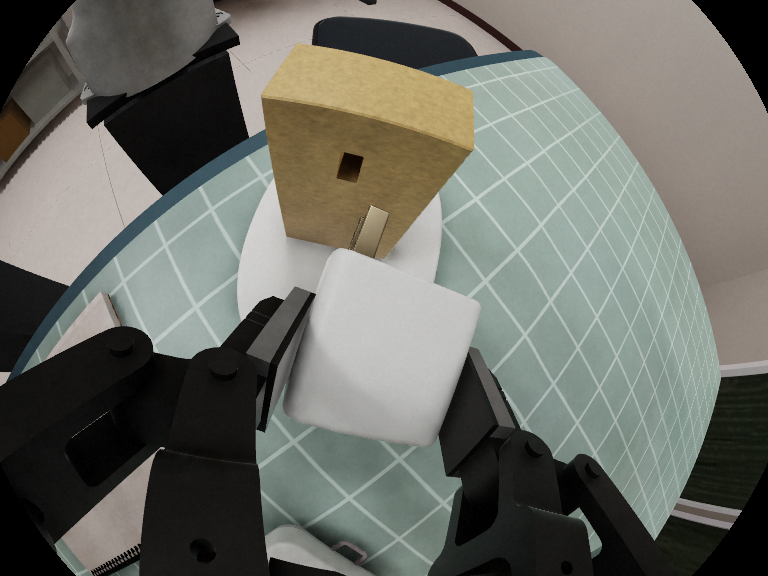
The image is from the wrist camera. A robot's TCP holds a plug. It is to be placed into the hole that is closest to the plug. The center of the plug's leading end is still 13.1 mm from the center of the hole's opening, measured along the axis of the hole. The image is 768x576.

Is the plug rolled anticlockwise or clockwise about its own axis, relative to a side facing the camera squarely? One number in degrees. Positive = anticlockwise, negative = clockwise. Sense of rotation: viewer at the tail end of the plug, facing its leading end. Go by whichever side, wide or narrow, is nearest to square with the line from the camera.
-8
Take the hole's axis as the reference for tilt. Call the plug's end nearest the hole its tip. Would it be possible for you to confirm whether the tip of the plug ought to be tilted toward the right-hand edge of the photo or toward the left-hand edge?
It ought to be tilted toward the left-hand edge.
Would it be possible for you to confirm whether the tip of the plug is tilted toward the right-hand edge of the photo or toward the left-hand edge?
It is tilted toward the right-hand edge.
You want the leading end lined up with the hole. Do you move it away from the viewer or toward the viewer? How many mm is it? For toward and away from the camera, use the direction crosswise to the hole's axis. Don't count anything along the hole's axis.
2.4 mm toward
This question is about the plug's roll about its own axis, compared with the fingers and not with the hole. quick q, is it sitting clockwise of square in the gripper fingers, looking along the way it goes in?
yes
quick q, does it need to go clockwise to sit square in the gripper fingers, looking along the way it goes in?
no
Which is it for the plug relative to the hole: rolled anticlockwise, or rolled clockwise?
clockwise
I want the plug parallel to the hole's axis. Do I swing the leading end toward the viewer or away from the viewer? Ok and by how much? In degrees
8° away
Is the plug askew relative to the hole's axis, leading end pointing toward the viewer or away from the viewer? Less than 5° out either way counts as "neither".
toward
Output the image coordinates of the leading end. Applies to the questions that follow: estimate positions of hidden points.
(374,214)
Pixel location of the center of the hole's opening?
(349,168)
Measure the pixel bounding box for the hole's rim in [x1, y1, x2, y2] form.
[336, 151, 364, 183]
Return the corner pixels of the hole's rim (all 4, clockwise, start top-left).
(340,151), (364,157), (356,183), (336,178)
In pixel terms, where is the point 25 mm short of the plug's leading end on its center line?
(346,293)
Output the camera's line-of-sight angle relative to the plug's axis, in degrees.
70
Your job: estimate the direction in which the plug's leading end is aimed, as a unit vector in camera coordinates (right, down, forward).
[0.32, -0.94, 0.12]
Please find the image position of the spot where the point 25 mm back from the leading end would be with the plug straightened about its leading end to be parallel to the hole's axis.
(358,295)
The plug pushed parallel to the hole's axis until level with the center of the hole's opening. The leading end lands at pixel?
(381,180)
